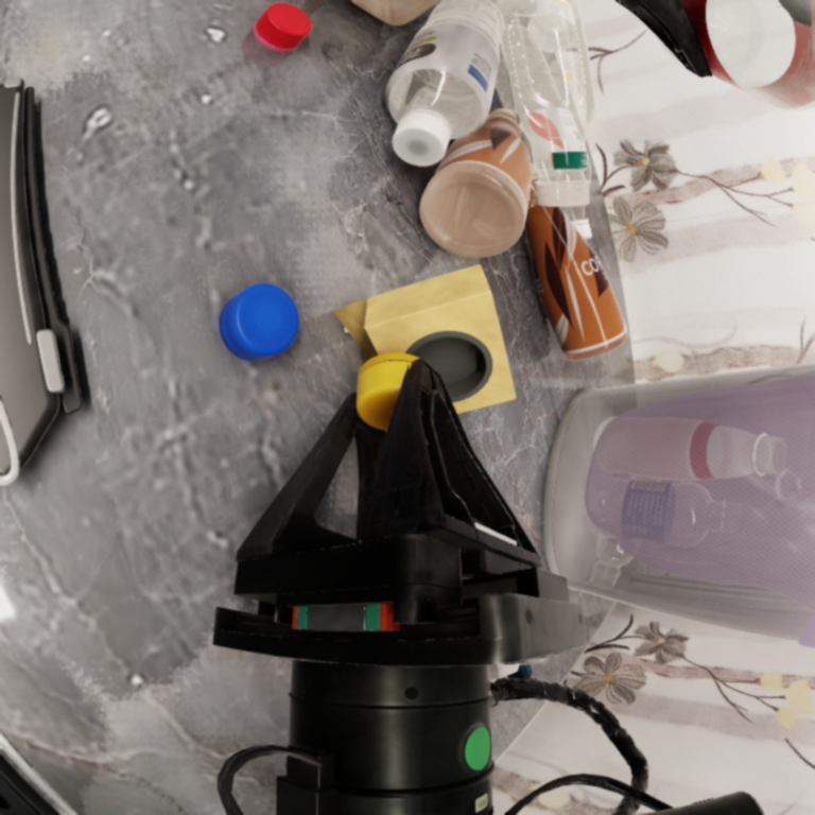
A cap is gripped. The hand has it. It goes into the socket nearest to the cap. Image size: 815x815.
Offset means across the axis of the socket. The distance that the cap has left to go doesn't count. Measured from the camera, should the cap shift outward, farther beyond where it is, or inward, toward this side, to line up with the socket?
Outward
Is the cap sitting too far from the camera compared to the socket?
No
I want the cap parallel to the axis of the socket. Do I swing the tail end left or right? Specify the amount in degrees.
1.7° right
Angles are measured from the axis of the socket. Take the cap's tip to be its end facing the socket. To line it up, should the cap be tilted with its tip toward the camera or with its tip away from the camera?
Tilt it 10.2° with its tip away from the camera.
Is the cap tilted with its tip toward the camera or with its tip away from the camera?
It's tilted 10.2° with its tip toward the camera.
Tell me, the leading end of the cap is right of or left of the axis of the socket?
Left
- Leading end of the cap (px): (396, 378)
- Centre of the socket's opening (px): (446, 369)
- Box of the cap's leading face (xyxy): [358, 352, 434, 400]
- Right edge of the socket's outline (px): (486, 367)
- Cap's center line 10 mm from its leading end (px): (395, 398)
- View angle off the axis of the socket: 39.6°
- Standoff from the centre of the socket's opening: 0.80 cm
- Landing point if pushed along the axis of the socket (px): (396, 365)
